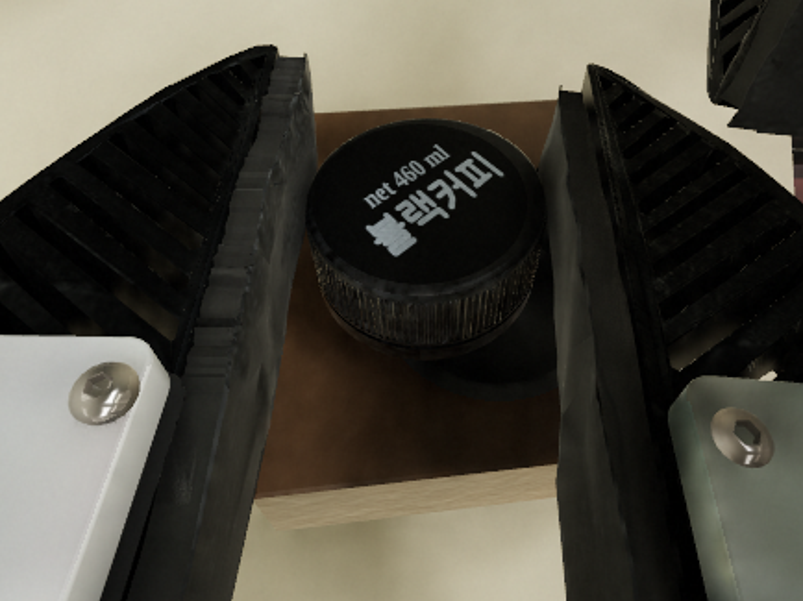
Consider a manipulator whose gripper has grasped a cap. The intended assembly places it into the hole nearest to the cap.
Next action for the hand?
Tilt the cap's tail end 2 degrees to the right and 4 degrees nearer to the camera, pivoting on its leading end. Shift the cap 13.2 mm to the right and 2.5 mm further from the camera. Then guide it straight in.
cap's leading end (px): (426, 263)
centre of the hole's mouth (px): (494, 282)
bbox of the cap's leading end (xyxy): [318, 186, 533, 360]
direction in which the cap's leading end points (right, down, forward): [-0.01, 0.68, 0.73]
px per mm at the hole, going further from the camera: 4.4

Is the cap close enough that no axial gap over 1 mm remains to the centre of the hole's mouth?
no
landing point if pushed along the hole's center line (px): (425, 283)
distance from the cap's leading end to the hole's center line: 13.5 mm
